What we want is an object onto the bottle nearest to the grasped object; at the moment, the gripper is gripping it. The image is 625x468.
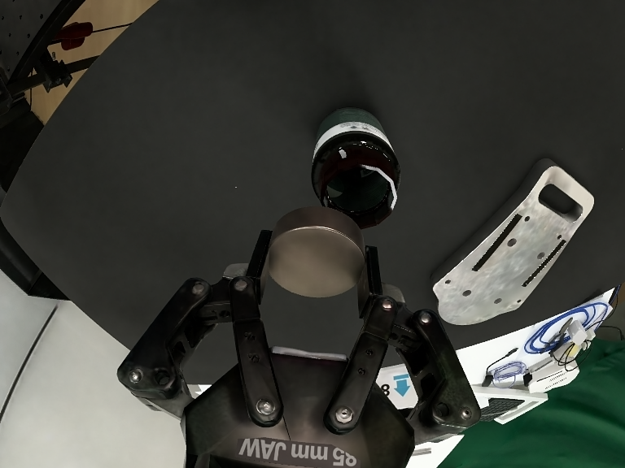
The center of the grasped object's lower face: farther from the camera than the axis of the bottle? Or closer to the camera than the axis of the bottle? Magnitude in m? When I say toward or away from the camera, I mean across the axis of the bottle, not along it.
Farther, 0.014 m
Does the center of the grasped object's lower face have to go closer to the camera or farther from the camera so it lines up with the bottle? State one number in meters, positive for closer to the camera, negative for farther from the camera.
0.014
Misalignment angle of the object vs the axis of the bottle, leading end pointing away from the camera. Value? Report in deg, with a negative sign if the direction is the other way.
-1
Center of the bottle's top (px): (359, 199)
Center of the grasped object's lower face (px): (317, 244)
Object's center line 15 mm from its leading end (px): (315, 262)
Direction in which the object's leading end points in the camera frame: [0.07, -0.64, 0.77]
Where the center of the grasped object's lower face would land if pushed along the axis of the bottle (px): (319, 218)
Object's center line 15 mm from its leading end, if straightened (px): (315, 262)
